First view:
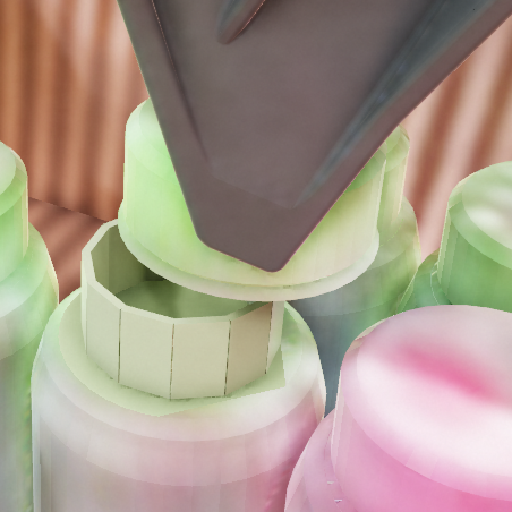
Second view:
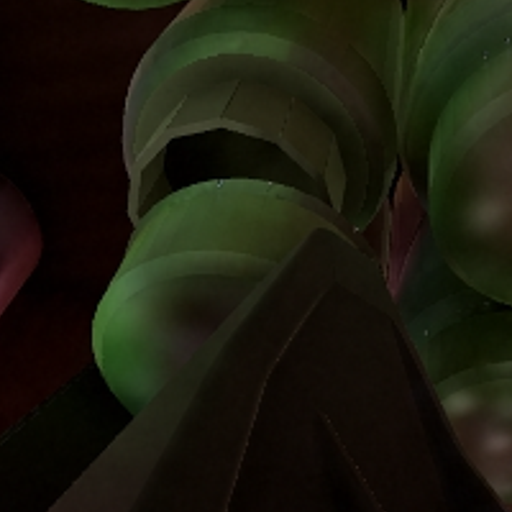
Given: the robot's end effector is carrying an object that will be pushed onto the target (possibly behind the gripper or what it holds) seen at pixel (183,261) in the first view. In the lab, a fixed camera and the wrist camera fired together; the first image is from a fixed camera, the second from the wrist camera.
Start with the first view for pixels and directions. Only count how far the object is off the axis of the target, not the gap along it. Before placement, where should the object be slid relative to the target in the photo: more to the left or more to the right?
It should be slid more to the left.

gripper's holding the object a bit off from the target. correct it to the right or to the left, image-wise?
to the left

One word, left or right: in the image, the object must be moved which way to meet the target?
left
